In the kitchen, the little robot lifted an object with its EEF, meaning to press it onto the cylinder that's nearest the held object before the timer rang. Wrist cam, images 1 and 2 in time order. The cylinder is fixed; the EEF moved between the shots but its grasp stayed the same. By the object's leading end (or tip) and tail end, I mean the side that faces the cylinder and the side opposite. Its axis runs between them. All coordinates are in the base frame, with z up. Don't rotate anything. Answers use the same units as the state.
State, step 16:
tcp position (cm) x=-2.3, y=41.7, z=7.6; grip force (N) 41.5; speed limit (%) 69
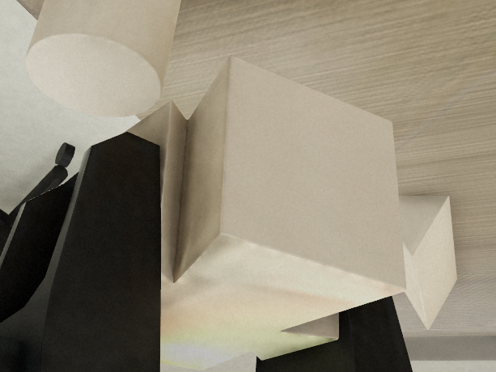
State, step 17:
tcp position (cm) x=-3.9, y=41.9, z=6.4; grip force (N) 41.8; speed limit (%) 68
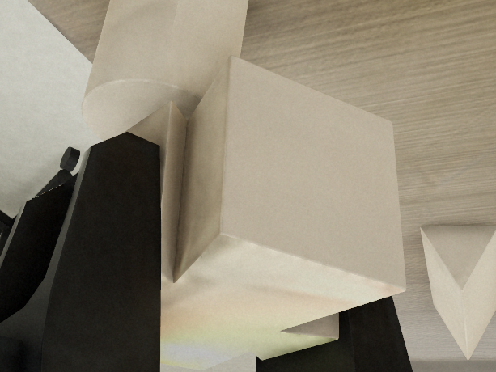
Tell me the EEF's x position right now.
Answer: -3.9 cm
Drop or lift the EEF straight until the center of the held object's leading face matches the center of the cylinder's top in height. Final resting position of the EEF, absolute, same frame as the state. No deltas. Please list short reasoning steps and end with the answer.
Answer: Now at x=-3.9, y=41.9, z=6.4
Move by x=0.0, y=0.0, z=-0.8
x: -3.9 + 0.0 = -3.9
y: 41.9 + 0.0 = 41.9
z: 6.4 - 0.8 = 5.6
So: x=-3.9, y=41.9, z=5.6
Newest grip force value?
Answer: 41.8 N
